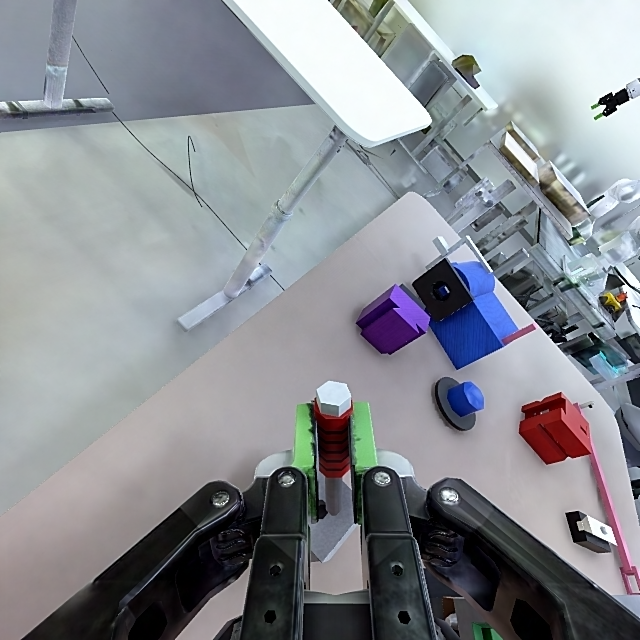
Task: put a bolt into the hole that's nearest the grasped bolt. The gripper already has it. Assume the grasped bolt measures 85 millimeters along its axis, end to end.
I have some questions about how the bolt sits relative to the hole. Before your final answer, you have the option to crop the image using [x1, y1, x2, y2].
[290, 460, 390, 560]
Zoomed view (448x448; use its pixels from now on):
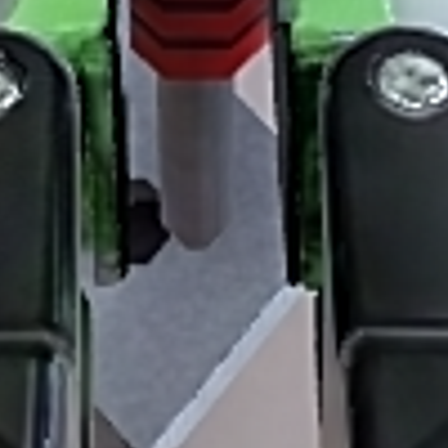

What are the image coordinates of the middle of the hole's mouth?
(130, 221)

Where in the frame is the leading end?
(196, 230)

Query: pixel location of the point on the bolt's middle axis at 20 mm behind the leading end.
(195, 130)

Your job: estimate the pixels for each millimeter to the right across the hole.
8.4

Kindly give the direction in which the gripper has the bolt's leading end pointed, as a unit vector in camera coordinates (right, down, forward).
[0.02, 0.82, 0.57]

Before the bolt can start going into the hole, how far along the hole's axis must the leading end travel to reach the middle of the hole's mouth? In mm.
Can't tell exactly from nearly end-on: roughly 0 to 22 mm. A look from the side would help.

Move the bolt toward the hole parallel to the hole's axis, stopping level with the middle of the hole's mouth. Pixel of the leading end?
(200, 235)

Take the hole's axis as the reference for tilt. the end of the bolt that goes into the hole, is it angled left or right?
left

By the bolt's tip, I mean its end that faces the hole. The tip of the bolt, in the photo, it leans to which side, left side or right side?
left

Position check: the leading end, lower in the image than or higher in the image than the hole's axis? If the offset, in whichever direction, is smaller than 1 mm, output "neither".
lower

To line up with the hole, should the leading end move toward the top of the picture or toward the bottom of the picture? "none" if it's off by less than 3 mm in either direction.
none

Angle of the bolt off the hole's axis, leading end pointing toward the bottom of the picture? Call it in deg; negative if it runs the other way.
24
